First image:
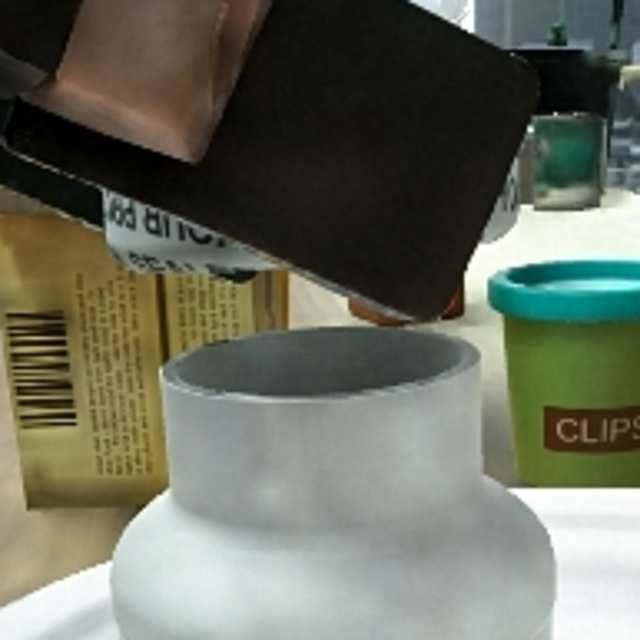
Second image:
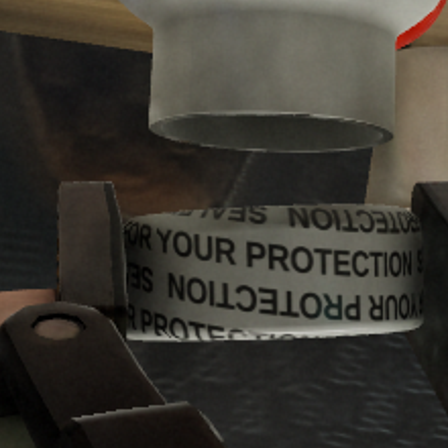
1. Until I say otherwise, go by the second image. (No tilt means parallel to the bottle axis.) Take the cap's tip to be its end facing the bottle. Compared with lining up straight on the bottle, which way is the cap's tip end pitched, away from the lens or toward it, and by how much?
Toward the lens, 2°

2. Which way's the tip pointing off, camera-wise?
Toward the camera.

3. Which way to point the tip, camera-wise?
Away from the camera.

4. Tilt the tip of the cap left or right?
Right

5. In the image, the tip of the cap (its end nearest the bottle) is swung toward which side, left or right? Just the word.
left

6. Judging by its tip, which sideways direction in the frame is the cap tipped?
Left
